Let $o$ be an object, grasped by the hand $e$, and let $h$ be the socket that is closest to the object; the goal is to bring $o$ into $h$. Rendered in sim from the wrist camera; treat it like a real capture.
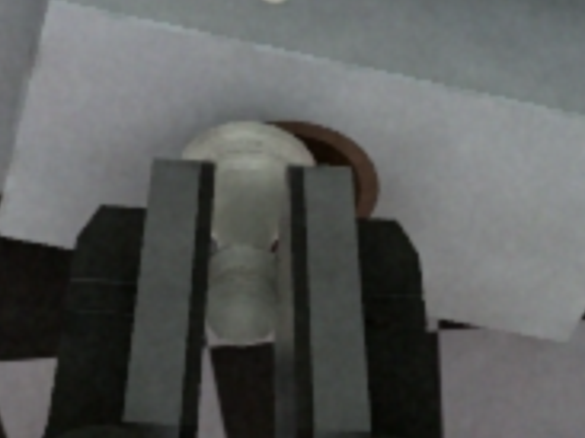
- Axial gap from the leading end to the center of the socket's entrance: 2 mm
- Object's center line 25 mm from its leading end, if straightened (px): x=246, y=331
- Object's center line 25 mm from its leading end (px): x=241, y=330

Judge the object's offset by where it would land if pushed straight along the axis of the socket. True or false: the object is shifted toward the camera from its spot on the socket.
True

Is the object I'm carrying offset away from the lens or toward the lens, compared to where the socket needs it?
It's offset toward the lens.
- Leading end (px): x=247, y=170

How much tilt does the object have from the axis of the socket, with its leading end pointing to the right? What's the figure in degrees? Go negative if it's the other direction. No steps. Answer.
1
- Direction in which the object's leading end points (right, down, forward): [0.01, -0.67, 0.75]
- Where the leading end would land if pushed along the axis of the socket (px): x=247, y=156
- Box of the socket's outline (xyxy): [210, 134, 361, 243]
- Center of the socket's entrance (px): x=286, y=191
